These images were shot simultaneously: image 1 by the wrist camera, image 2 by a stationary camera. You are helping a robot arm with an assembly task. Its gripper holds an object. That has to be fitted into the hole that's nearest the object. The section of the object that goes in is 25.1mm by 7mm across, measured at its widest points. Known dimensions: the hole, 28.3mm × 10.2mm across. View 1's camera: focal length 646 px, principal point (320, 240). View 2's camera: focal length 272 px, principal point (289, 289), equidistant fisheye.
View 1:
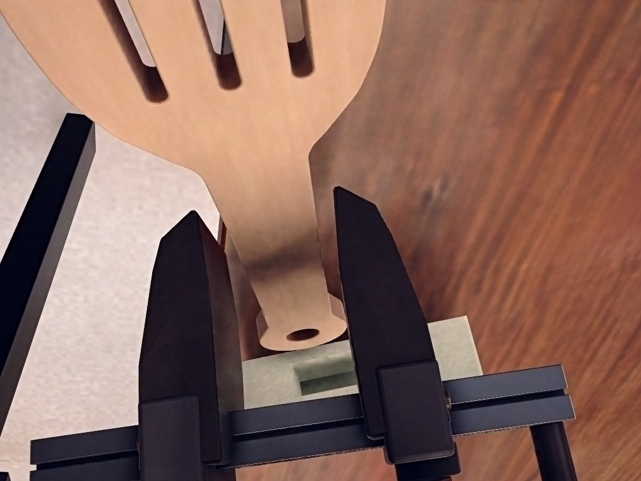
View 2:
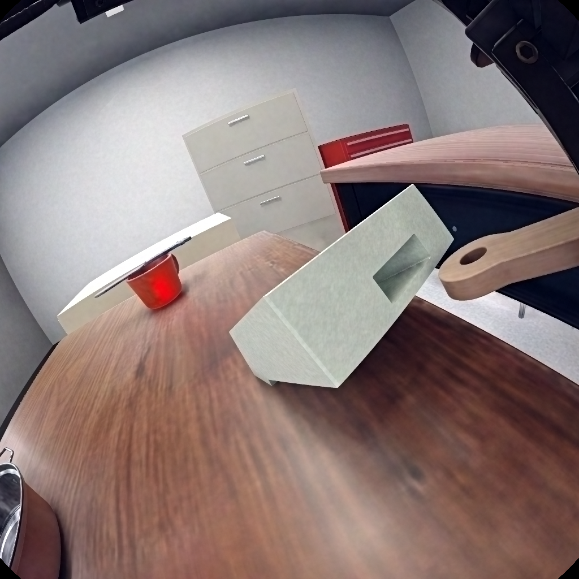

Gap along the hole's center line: 6 mm
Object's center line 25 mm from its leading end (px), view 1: (297, 308)
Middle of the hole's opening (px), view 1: (337, 371)
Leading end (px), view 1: (305, 337)
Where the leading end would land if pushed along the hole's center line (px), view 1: (306, 341)
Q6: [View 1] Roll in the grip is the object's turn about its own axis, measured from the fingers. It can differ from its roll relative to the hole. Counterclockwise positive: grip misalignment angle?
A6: +4°
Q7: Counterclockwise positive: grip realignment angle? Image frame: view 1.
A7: -4°
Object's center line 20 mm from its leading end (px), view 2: (498, 259)
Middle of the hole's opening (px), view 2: (405, 265)
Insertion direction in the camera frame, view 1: [0.05, 0.34, 0.94]
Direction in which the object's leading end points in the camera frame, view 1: [0.07, 0.45, 0.89]
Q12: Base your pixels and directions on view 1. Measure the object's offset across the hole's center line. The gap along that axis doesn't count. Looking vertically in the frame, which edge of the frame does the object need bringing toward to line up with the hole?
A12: The bottom edge
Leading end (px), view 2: (445, 274)
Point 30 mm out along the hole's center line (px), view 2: (482, 224)
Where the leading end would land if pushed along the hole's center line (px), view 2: (433, 280)
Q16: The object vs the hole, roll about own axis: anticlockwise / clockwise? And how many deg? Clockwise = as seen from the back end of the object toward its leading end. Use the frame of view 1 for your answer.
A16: 0°
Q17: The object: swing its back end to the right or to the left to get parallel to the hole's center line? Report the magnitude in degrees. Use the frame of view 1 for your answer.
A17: 1° right
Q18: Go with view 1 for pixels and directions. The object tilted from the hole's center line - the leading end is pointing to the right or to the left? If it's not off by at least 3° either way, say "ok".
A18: ok
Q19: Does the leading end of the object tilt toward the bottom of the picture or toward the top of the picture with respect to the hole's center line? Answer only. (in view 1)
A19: Down
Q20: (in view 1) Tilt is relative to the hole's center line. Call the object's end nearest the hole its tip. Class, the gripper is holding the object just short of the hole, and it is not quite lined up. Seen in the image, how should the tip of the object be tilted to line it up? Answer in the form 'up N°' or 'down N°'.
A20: up 6°
